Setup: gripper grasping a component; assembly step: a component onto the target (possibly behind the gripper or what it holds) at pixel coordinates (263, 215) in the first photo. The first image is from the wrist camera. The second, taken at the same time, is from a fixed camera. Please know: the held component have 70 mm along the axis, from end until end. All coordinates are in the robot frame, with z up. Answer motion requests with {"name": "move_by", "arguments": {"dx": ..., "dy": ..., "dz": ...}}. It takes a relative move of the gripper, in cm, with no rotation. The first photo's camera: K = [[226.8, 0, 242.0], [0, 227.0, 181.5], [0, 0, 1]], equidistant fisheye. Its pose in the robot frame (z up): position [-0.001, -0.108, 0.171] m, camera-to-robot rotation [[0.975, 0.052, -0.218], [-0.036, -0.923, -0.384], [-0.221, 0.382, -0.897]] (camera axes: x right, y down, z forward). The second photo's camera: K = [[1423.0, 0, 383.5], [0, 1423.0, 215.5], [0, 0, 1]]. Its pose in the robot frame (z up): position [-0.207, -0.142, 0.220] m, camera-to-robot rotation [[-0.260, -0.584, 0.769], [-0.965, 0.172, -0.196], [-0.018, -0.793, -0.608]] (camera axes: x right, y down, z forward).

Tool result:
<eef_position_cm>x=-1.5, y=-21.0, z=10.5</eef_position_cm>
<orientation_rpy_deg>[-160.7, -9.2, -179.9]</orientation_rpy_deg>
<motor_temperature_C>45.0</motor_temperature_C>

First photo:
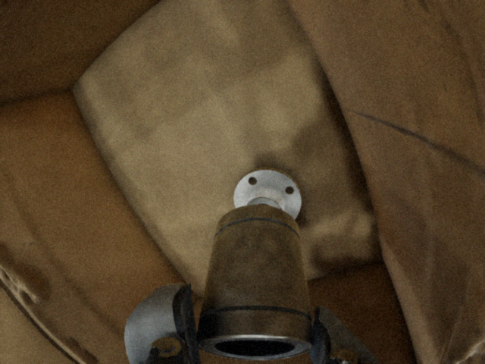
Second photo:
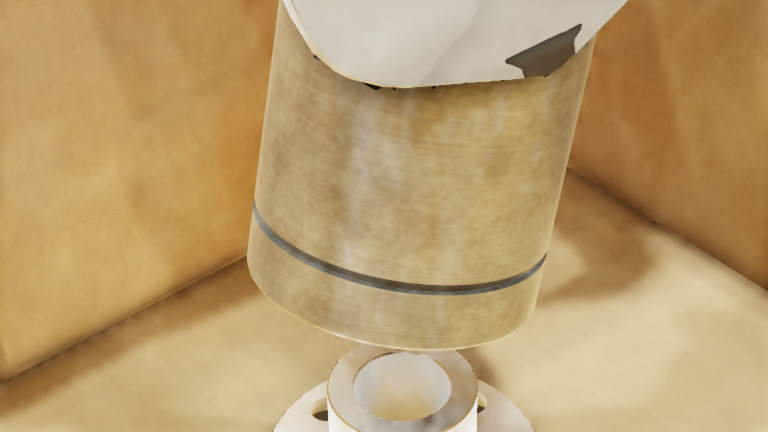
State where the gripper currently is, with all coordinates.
x=-1.5, y=-21.0, z=10.5

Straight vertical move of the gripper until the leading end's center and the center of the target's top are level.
{"name": "move_by", "arguments": {"dx": 0.0, "dy": 0.0, "dz": -2.7}}

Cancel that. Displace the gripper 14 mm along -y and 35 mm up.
{"name": "move_by", "arguments": {"dx": 0.0, "dy": -1.4, "dz": 3.5}}
